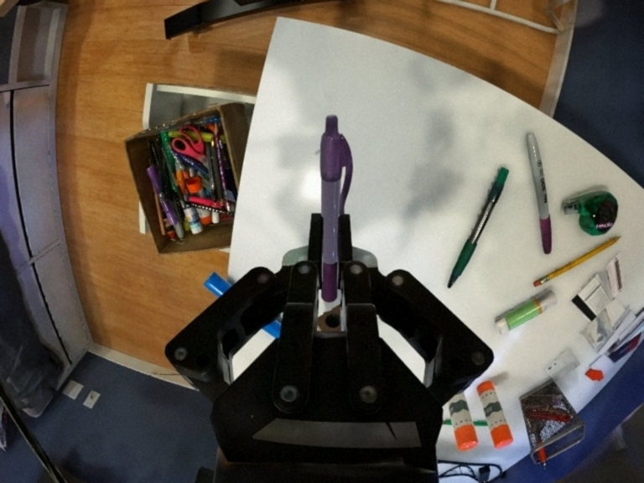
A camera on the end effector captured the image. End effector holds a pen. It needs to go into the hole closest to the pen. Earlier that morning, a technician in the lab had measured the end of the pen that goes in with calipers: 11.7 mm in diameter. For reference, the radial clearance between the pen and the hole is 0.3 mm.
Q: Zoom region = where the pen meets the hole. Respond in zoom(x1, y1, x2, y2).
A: zoom(290, 270, 390, 370)
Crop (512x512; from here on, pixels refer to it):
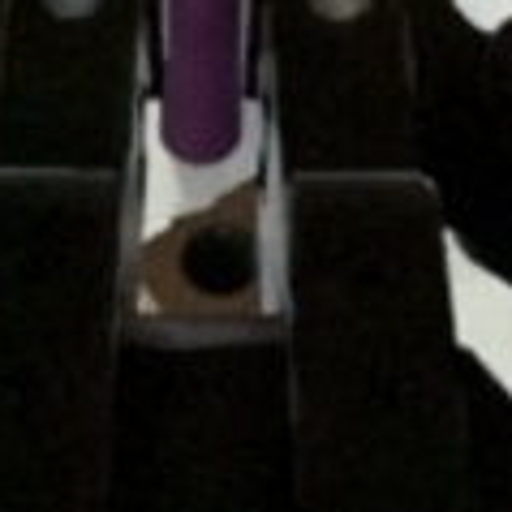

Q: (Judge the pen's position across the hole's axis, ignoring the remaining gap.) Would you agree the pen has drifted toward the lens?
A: Yes

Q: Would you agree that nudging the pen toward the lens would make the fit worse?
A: Yes

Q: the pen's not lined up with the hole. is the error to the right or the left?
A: to the left

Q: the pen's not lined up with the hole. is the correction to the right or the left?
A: to the right

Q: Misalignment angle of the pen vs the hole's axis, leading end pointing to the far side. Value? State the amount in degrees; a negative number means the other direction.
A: -8

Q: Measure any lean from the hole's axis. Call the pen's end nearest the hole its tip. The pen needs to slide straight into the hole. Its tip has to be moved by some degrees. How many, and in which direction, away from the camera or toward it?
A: 8 degrees, away from the camera.
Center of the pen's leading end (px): [199, 198]
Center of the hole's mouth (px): [220, 259]
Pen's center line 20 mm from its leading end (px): [200, 113]
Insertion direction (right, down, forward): [0.12, 0.62, 0.77]
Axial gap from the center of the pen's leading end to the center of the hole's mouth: 28 mm
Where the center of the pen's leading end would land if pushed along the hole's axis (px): [217, 274]
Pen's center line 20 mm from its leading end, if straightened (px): [183, 133]
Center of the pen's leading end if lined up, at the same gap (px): [202, 182]
